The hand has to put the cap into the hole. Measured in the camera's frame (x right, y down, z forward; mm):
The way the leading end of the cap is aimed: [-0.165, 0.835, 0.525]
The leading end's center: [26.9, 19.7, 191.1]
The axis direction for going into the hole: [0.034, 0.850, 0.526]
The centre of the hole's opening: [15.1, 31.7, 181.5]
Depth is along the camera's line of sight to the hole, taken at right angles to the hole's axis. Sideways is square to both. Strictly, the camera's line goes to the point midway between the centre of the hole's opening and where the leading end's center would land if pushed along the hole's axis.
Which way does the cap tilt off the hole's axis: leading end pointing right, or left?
Left
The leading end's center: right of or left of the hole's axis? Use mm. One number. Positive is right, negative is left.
10.2
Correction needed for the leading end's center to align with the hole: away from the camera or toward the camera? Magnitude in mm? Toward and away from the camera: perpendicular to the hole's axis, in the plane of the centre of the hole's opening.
Toward, 15.8 mm
